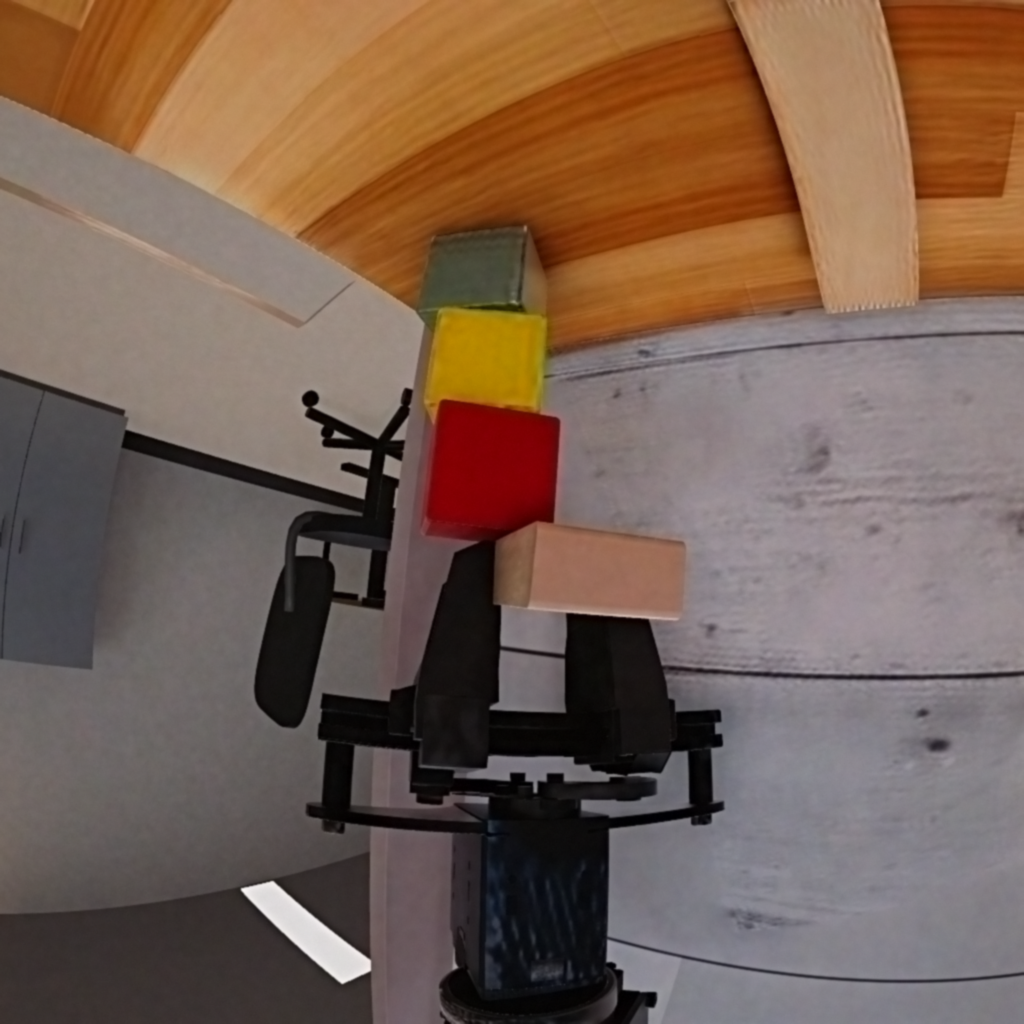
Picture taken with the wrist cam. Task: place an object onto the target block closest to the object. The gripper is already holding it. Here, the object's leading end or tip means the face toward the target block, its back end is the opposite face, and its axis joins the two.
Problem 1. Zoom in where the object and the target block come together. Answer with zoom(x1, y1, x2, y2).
zoom(340, 350, 800, 810)
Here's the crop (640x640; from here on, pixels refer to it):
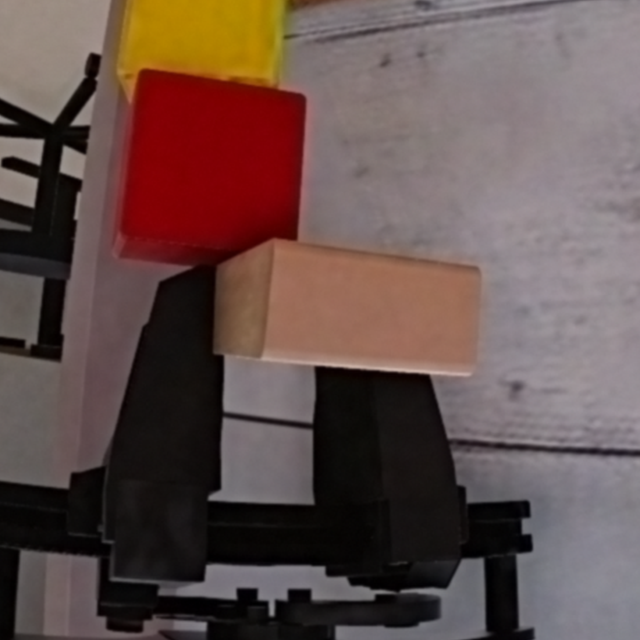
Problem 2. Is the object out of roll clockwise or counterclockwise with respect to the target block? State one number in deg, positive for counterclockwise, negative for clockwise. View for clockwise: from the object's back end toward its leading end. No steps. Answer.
0
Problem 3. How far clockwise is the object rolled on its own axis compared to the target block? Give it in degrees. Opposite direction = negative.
0
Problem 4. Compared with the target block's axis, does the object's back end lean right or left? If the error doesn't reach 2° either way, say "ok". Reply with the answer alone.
ok
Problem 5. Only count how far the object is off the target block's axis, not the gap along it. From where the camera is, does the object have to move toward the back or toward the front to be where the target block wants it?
front
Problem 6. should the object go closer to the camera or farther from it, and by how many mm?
closer to the camera, 3.7 mm
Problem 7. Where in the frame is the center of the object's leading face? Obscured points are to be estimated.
(281,279)
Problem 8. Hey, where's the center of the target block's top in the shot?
(195,257)
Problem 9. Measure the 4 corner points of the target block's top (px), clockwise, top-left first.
(117,236), (298,258), (255,274), (109,257)
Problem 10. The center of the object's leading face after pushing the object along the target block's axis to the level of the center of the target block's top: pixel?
(282,268)
